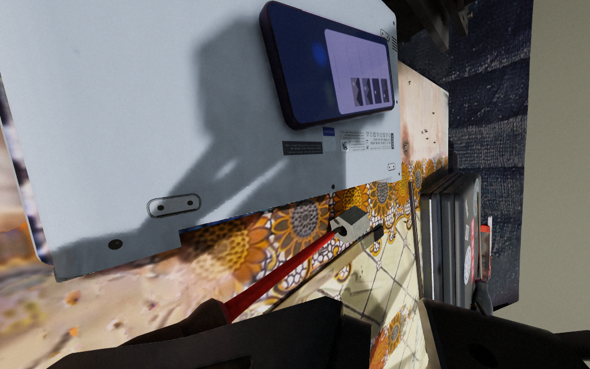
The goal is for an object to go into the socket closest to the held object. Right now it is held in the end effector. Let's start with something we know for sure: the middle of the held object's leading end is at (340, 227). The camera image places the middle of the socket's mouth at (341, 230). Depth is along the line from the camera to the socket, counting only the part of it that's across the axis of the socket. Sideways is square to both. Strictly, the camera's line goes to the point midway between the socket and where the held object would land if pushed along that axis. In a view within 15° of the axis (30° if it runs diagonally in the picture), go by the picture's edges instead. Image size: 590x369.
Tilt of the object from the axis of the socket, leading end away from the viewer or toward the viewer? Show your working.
Leading end at (340, 227)
50 mm back along its center line: (304, 252)
If it were straight, that would be at (299, 257)
The difference has a component of 5.4 px toward the viewer
At about 0.65 px/mm, that's 5.4 / 0.65 = 8.3 mm
Its rear end leans asin(8.3 / 50) = 10° that way, so its leading end points away from the viewer
So: away
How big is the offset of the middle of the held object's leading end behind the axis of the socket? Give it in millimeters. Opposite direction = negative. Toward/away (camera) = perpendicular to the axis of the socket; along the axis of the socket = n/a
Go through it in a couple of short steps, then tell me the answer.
Leading end at (340, 227), socket at (341, 230)
Gap along the axis ≈ 0.3 mm
Pushed straight in, it lands at (341, 226)
Its miss has a component of 1.8 px toward the viewer
Scale that way ≈ 0.74 px/mm
Offset = 1.8 / 0.74 = 2.4 mm
So: -2.4
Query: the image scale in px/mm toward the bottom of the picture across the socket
1.2
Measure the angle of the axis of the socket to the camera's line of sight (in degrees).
49
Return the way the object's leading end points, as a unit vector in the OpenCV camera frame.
[0.69, -0.19, 0.69]
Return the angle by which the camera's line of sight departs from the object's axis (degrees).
39
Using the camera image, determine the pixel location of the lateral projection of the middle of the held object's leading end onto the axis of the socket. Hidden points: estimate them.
(341, 230)
